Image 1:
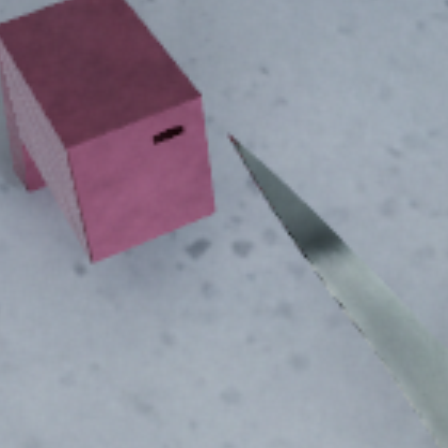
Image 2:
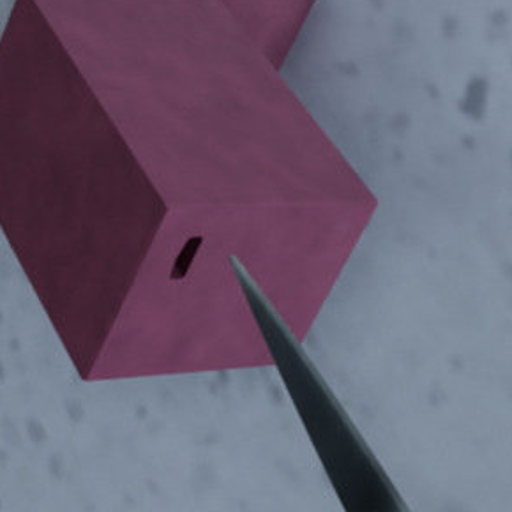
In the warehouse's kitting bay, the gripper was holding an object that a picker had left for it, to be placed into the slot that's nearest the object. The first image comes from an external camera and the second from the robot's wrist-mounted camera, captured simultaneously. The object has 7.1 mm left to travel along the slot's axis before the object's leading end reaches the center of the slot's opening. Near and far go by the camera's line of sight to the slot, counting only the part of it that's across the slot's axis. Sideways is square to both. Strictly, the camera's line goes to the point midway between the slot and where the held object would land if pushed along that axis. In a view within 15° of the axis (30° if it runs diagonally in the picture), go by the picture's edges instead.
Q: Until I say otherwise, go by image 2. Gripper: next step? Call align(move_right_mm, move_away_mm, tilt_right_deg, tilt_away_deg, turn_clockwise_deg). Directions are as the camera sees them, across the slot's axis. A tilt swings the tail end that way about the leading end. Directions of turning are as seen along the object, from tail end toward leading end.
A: align(-3.7, 6.2, 4, 3, 0)
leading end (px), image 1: [228, 135]
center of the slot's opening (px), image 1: [168, 134]
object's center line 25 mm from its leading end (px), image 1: [309, 231]
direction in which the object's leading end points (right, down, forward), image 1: [-0.32, -0.41, 0.85]
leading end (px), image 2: [231, 255]
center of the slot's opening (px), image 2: [185, 258]
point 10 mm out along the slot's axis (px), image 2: [233, 334]
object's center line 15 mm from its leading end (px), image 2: [301, 382]
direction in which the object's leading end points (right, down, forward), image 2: [-0.36, -0.58, 0.73]
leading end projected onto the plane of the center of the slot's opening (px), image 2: [196, 202]
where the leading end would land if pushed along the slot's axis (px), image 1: [207, 108]
